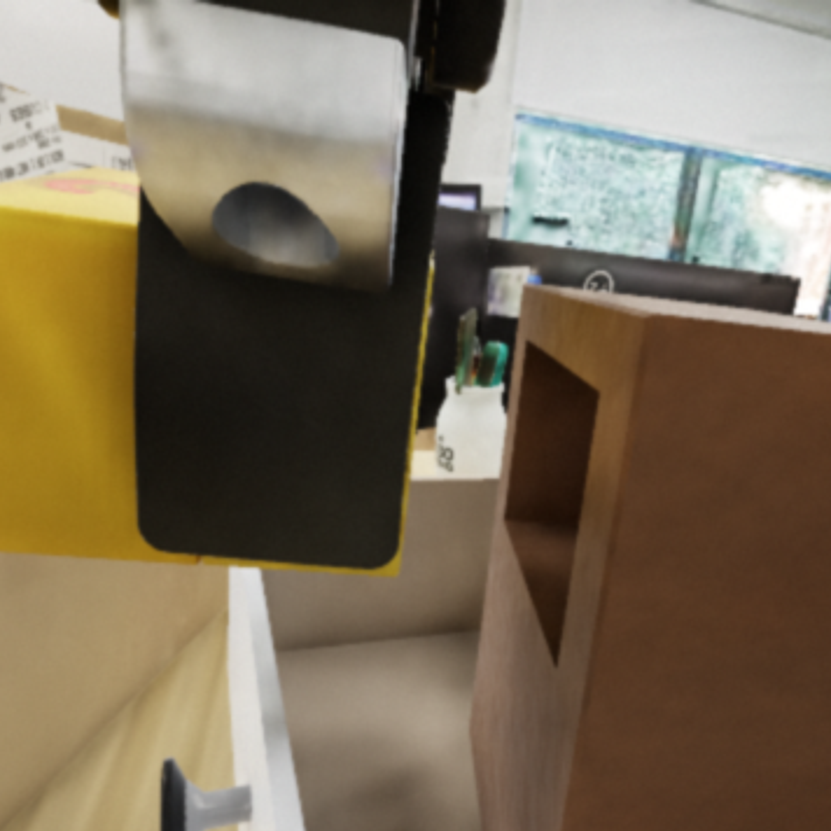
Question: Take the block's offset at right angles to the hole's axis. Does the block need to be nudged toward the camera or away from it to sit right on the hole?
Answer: Away from it
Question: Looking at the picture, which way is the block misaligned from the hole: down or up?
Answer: Up
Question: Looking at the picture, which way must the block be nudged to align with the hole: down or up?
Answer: Down
